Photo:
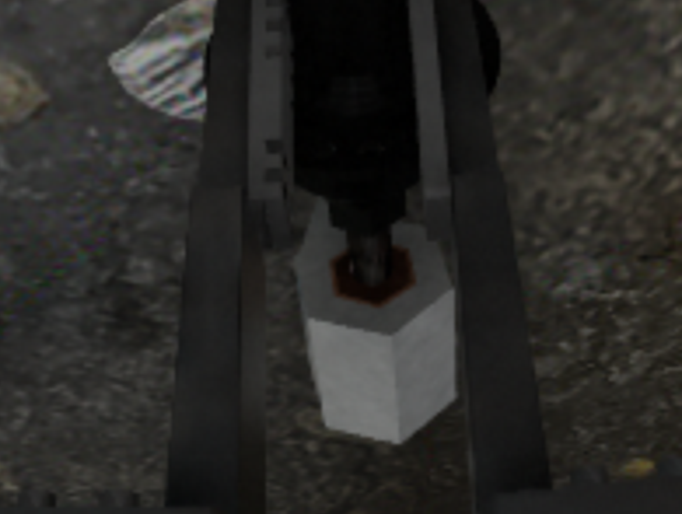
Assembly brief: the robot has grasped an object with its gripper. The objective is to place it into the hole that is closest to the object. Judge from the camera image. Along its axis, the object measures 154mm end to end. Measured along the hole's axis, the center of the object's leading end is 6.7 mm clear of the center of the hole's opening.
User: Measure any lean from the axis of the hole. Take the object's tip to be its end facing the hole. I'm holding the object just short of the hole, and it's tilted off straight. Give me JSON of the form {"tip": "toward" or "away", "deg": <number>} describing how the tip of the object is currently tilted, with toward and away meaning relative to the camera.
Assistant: {"tip": "away", "deg": 6}
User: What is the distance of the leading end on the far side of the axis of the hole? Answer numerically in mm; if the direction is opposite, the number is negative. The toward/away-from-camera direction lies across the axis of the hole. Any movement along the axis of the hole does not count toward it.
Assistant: -5.1
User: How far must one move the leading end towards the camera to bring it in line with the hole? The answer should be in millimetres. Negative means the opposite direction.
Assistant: -5.1
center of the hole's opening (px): (372, 272)
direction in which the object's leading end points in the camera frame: [0.08, 0.71, 0.70]
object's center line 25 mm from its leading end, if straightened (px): (363, 172)
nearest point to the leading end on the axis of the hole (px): (370, 248)
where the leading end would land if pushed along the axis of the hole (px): (374, 293)
